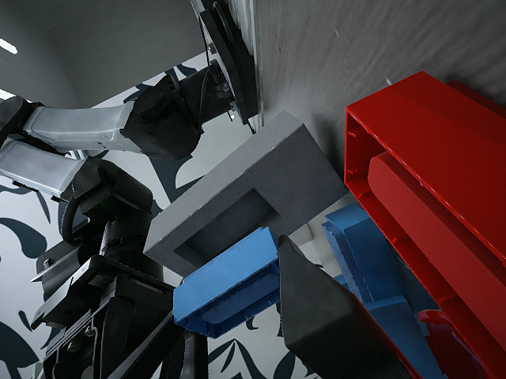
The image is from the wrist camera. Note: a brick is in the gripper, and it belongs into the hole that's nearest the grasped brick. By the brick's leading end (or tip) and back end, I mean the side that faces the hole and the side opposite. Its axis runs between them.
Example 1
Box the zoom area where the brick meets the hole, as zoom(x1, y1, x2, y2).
zoom(160, 140, 360, 340)
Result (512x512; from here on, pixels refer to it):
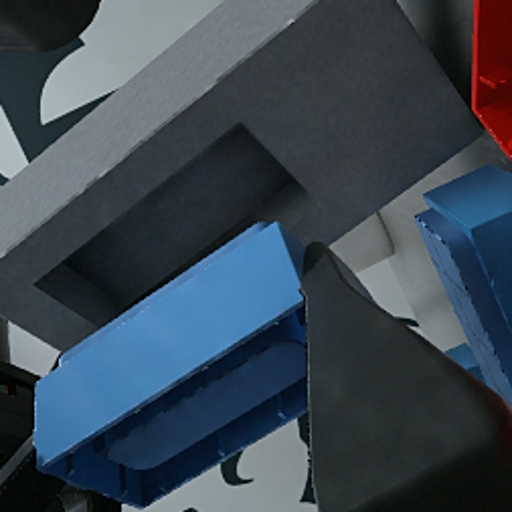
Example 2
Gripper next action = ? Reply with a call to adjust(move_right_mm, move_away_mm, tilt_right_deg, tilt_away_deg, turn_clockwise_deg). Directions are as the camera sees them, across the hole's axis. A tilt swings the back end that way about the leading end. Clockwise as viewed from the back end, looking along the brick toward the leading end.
adjust(-0.4, -4.0, -1, -6, -1)
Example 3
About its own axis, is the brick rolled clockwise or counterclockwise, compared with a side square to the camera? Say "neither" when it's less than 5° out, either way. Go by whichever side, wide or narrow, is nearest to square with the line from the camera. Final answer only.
Counterclockwise
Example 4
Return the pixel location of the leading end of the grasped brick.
(192, 315)
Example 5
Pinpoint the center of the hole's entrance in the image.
(178, 244)
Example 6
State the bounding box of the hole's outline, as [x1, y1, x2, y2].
[32, 121, 320, 346]
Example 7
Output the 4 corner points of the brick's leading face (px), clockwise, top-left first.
(52, 359), (265, 214), (328, 273), (132, 398)
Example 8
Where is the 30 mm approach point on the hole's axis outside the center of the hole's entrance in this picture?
(194, 336)
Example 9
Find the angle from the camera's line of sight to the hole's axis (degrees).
40°
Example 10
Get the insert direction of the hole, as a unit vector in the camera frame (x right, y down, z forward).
[-0.19, -0.49, 0.85]
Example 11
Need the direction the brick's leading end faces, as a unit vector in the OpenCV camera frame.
[-0.22, -0.57, 0.79]
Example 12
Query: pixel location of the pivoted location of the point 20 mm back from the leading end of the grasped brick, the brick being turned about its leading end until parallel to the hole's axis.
(205, 390)
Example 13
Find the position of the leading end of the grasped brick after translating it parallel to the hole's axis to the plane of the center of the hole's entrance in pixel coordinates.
(182, 255)
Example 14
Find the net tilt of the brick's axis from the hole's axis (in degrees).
6°
